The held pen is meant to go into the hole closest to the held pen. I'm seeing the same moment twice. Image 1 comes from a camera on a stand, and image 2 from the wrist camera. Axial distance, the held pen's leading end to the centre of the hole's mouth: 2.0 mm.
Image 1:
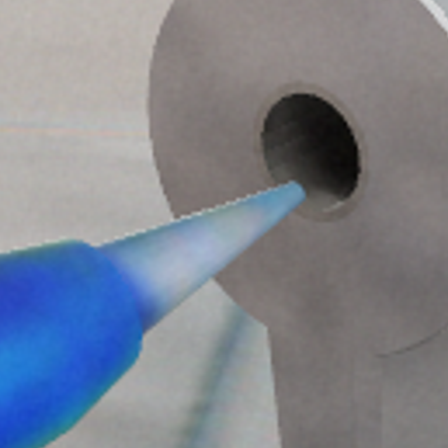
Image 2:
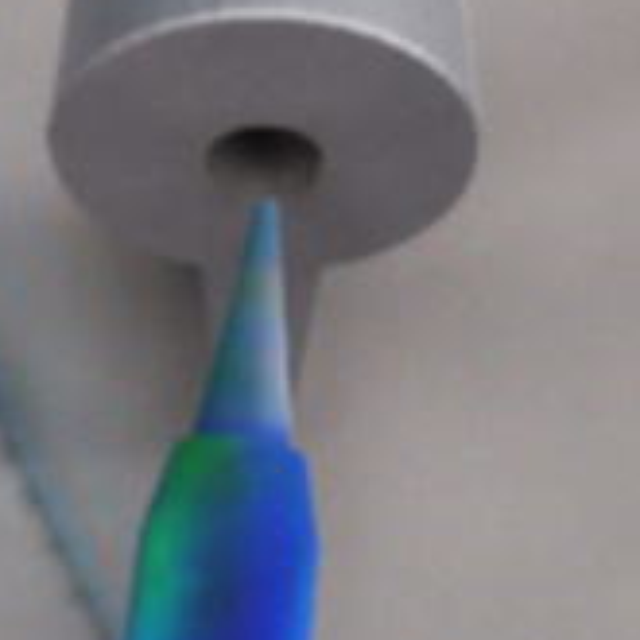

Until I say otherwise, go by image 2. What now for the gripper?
Tilt the held pen's back end 4.6° to the right and 5.3° nearer to the camera, pivoting on its leading end. Move the held pen 2.3 mm nearer to the camera. Then push it straight in.

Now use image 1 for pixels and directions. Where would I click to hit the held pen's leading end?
(296, 193)

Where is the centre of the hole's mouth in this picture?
(309, 152)

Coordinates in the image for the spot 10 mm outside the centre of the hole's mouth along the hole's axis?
(215, 195)

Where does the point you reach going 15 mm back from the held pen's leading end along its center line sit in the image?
(133, 282)

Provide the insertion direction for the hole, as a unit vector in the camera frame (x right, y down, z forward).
[0.56, -0.27, 0.78]

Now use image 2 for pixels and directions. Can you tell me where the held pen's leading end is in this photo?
(266, 205)

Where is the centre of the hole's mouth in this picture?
(264, 162)

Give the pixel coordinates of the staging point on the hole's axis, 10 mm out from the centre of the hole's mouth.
(262, 286)

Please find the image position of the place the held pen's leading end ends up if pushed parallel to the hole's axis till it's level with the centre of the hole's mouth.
(266, 181)

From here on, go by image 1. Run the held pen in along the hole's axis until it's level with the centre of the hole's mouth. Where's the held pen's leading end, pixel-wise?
(313, 184)

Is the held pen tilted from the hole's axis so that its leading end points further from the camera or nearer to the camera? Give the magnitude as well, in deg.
6.5° nearer

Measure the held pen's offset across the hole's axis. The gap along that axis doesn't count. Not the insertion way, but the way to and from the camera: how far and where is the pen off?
0.9 mm too far from the camera

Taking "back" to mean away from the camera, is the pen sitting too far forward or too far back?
too far back
